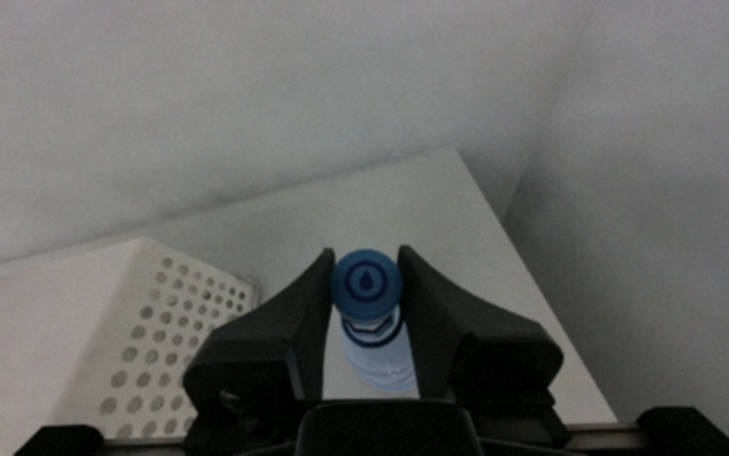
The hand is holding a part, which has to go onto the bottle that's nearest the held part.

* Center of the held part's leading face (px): [365, 290]
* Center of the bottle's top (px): [366, 305]
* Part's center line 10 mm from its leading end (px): [366, 283]
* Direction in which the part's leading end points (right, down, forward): [-0.01, 0.52, 0.85]
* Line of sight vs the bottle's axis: 20°
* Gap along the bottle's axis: 4 mm
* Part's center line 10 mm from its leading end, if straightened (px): [360, 282]
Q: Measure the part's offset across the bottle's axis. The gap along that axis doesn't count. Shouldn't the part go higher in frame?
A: No
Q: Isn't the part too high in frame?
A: Yes
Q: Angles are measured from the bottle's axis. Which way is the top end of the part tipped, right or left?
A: It's tipped right.
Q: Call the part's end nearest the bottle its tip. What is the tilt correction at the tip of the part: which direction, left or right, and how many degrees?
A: Right, 13°
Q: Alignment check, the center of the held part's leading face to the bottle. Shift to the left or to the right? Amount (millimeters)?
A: 0 mm
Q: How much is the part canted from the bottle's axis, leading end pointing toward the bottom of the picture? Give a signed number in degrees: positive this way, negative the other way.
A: -4
